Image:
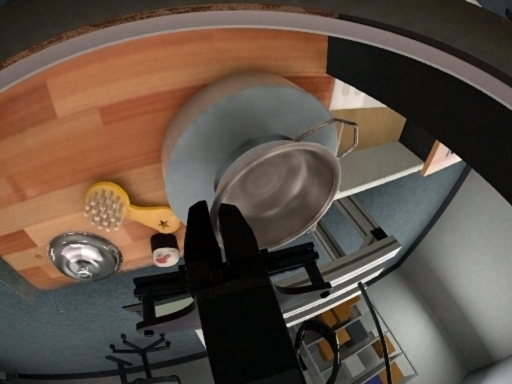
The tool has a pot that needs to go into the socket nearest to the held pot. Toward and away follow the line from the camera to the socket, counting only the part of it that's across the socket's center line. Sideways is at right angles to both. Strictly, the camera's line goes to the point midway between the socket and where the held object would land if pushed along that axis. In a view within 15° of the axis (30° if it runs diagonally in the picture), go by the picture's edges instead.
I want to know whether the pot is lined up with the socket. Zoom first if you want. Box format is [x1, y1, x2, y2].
[200, 50, 410, 260]
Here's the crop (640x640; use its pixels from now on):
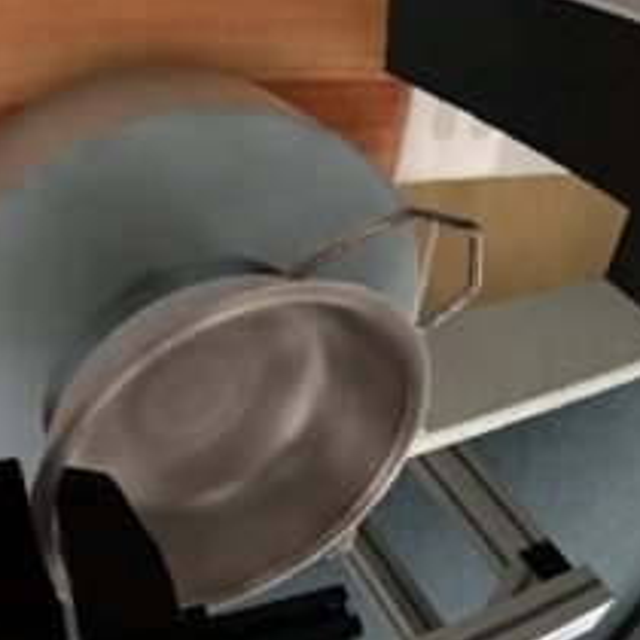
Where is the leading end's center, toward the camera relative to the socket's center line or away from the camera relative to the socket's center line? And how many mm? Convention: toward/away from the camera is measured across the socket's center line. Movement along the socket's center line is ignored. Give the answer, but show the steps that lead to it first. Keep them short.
Leading end at (190, 395), socket at (186, 387)
Gap along the axis ≈ 13.9 mm
Pushed straight in, it lands at (168, 361)
Its miss has a component of 31.7 px toward the camera
Scale that way ≈ 2.78 px/mm
Offset = 31.7 / 2.78 = 11.4 mm
=> toward, 11.4 mm
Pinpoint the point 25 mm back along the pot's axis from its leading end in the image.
(238, 466)
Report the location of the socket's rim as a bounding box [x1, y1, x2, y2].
[42, 256, 315, 494]
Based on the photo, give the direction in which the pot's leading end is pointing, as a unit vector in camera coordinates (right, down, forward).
[-0.39, -0.64, 0.66]
